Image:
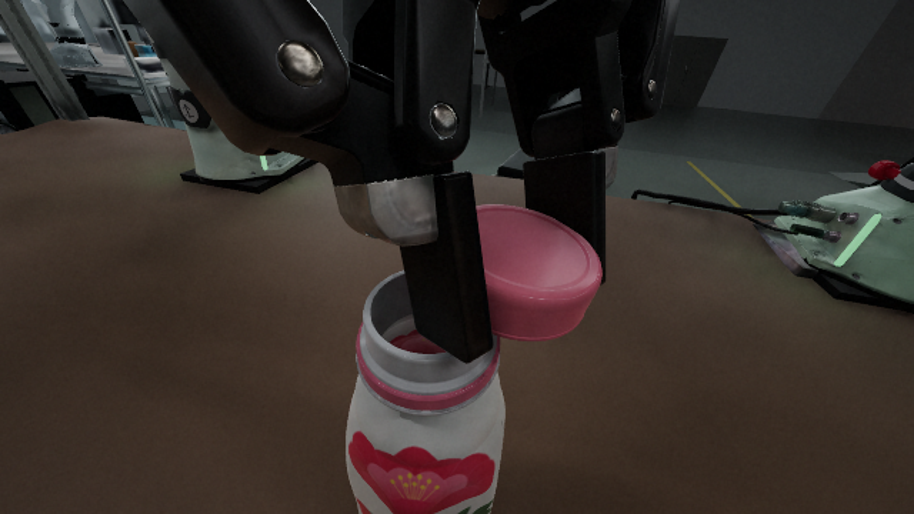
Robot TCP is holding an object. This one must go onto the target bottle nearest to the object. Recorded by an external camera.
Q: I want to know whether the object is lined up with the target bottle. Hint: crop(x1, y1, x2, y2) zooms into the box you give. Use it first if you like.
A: crop(330, 34, 810, 514)
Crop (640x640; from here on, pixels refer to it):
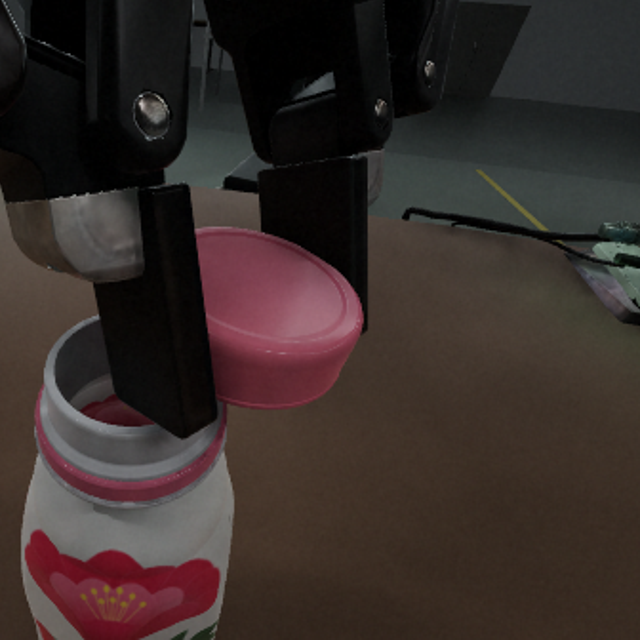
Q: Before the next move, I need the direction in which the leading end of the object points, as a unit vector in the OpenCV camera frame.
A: [-0.15, 0.78, 0.60]
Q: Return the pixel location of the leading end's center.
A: (239, 326)
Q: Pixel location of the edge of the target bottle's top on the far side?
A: (147, 308)
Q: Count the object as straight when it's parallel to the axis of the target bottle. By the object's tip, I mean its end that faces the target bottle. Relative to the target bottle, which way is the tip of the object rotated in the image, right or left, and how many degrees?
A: Left, 5.5 degrees
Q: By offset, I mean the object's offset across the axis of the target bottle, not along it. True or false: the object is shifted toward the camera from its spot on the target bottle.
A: False
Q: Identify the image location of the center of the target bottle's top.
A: (133, 361)
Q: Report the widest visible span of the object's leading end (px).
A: 208
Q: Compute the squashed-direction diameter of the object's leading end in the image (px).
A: 130
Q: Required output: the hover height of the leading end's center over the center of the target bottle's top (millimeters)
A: 6
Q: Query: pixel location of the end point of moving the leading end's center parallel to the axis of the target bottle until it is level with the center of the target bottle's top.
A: (234, 350)
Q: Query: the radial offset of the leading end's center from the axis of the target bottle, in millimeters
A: 21
